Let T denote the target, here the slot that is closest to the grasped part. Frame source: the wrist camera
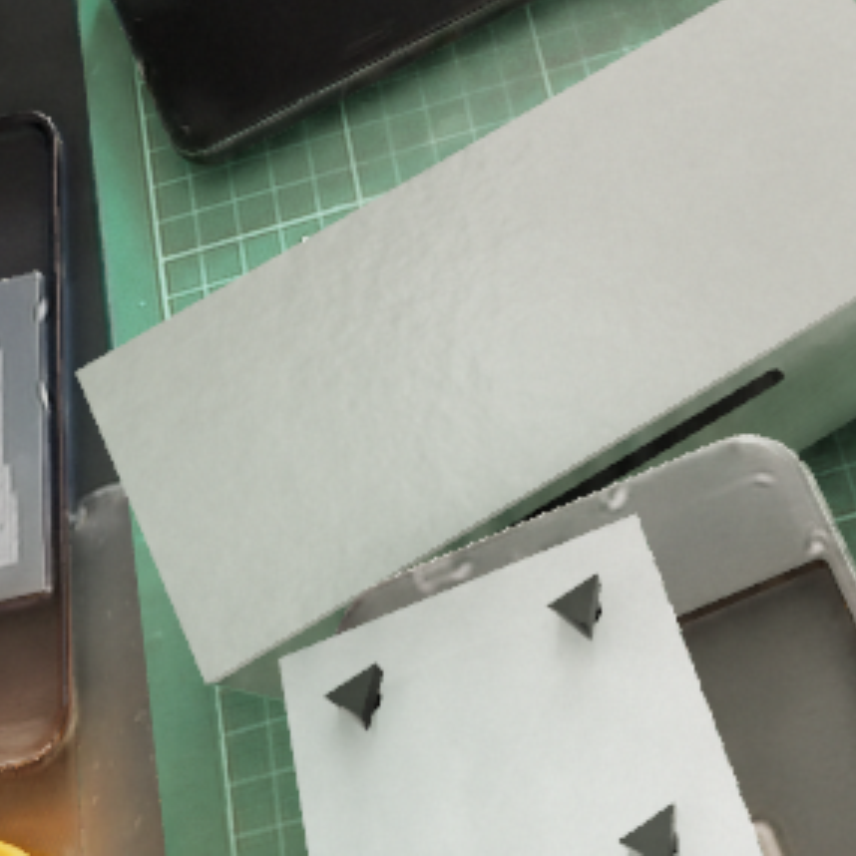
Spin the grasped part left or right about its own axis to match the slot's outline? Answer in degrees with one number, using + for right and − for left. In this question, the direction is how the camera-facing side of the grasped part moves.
0
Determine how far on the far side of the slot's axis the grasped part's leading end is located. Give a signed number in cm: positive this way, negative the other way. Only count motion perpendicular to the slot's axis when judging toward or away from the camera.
-3.76
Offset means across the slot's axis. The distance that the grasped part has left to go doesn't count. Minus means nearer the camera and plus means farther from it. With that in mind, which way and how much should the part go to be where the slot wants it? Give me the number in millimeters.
+37.6 mm
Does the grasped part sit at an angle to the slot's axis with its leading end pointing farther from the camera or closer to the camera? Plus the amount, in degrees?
farther, 6°
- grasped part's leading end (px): (550, 509)
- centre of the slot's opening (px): (599, 481)
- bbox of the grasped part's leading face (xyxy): [353, 426, 747, 597]
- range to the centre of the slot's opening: 22.7 cm
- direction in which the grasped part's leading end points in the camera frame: [-0.34, -0.81, 0.49]
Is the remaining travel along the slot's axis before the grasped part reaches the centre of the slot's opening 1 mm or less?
no
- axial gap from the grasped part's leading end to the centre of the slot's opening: 1.06 cm
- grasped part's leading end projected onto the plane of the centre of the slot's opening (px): (514, 445)
